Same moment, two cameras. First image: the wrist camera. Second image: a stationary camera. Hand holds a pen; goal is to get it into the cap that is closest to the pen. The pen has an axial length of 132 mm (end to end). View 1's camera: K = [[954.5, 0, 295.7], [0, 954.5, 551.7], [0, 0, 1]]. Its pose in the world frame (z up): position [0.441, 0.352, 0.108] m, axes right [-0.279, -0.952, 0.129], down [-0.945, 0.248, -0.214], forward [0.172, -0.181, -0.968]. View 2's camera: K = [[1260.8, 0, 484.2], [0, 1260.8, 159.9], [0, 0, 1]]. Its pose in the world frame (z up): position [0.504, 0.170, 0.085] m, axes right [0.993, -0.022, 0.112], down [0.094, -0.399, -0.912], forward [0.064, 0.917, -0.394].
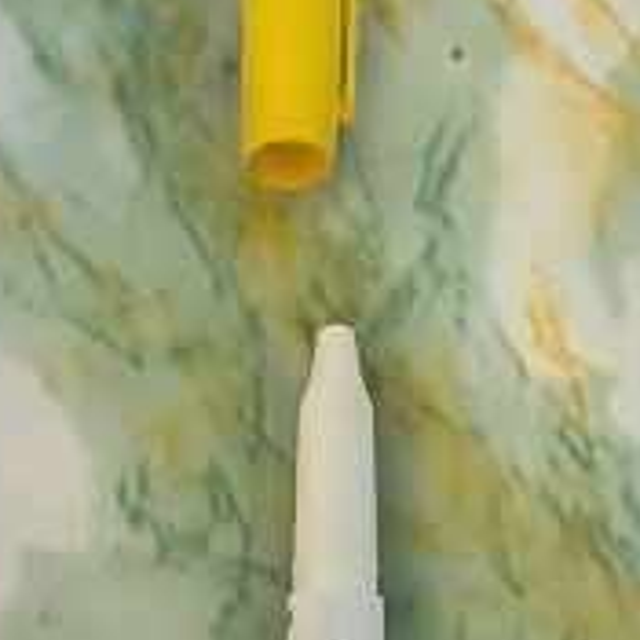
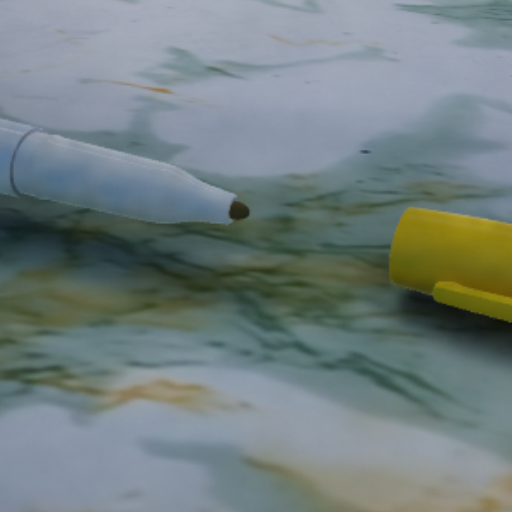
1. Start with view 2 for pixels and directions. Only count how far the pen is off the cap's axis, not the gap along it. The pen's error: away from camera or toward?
Toward the camera.
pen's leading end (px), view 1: [336, 312]
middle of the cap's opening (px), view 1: [289, 166]
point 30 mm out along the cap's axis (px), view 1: [286, 403]
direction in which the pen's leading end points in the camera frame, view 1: [0.01, -0.98, 0.21]
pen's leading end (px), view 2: [249, 213]
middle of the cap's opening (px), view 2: [401, 245]
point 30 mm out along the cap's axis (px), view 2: [197, 199]
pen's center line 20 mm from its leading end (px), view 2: [114, 182]
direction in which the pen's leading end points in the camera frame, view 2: [0.96, 0.20, -0.21]
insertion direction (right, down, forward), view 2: [0.96, 0.20, -0.21]
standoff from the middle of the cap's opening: 19.7 mm
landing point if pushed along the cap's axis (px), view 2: [390, 245]
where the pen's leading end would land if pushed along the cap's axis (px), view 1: [336, 157]
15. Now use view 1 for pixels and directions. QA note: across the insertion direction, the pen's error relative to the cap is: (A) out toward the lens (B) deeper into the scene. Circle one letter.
A
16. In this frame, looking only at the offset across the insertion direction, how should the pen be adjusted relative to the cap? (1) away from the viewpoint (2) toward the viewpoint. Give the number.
1
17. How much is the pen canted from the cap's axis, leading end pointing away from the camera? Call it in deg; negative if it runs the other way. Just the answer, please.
0
